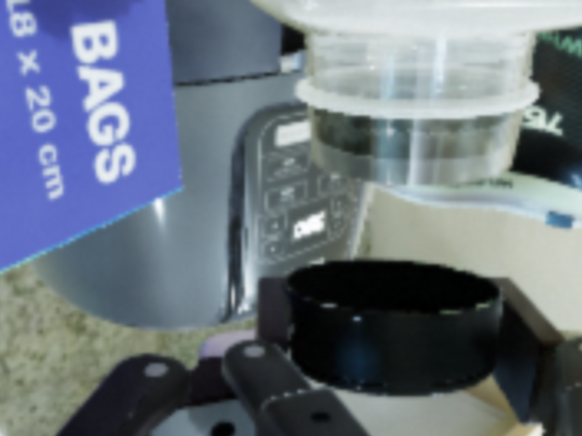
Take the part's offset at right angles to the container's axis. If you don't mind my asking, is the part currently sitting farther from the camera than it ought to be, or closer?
closer

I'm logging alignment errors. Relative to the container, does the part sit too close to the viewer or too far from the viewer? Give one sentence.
It sits too close to the viewer.

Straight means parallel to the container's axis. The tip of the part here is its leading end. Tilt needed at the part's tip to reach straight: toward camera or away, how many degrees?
Toward, 12°

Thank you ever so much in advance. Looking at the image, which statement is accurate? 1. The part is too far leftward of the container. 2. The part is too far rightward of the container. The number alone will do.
1
